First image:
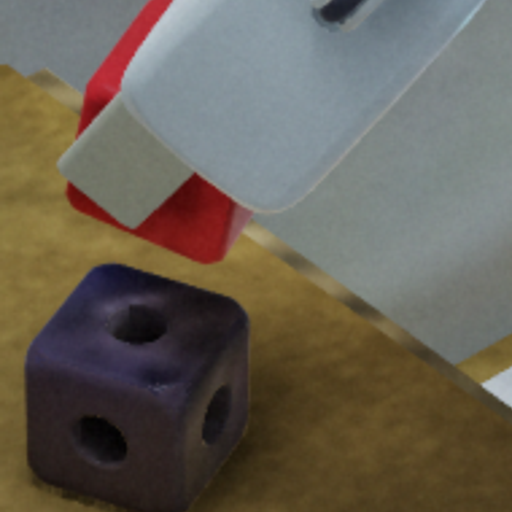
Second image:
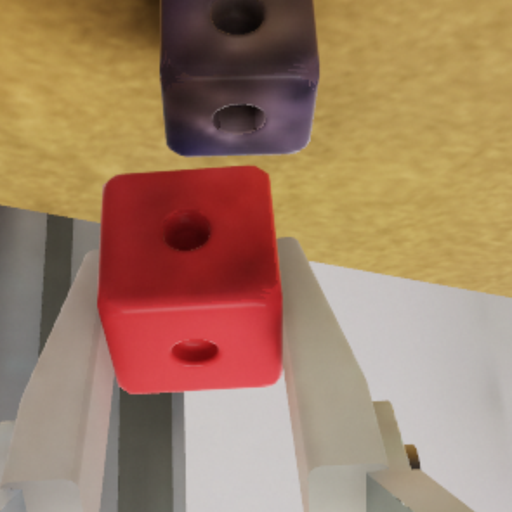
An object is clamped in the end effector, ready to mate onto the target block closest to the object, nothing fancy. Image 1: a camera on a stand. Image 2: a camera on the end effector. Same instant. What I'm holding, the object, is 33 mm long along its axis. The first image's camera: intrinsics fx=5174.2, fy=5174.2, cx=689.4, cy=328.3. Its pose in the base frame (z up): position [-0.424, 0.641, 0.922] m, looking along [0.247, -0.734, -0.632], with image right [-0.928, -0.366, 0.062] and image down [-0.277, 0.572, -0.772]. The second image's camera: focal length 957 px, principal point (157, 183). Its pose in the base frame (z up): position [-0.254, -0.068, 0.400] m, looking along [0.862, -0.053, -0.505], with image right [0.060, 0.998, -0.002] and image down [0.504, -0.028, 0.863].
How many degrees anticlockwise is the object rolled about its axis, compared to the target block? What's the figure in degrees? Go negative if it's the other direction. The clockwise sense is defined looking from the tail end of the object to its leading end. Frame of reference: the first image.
2
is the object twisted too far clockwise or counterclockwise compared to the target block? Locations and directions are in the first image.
counterclockwise
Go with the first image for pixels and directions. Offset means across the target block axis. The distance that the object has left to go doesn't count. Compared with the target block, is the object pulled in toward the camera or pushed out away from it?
Pushed out
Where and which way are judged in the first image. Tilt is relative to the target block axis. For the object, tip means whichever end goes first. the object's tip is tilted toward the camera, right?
no
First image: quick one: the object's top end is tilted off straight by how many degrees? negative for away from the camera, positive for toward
+6°
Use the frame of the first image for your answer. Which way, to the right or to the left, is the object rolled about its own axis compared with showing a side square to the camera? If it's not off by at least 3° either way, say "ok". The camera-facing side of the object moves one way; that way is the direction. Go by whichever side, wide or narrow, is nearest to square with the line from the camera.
left
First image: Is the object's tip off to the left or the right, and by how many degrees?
The left, 9°
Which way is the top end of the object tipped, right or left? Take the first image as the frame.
It's tipped right.
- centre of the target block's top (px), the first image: (137, 323)
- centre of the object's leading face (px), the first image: (171, 192)
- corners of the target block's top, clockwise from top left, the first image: (99, 252), (250, 298), (177, 395), (23, 348)
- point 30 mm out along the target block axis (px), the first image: (136, 201)
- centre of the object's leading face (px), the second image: (190, 215)
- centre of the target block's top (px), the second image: (239, 121)
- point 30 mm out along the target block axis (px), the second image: (245, 239)
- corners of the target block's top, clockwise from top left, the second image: (162, 79), (319, 74), (307, 157), (170, 161)
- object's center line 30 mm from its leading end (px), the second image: (194, 338)
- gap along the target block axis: 25 mm
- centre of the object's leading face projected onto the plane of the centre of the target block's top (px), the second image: (188, 117)
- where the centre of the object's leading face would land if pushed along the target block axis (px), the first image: (171, 293)
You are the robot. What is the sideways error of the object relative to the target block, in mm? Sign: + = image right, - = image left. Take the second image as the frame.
-11 mm
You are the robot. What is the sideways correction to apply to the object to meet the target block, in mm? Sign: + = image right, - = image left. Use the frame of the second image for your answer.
+11 mm
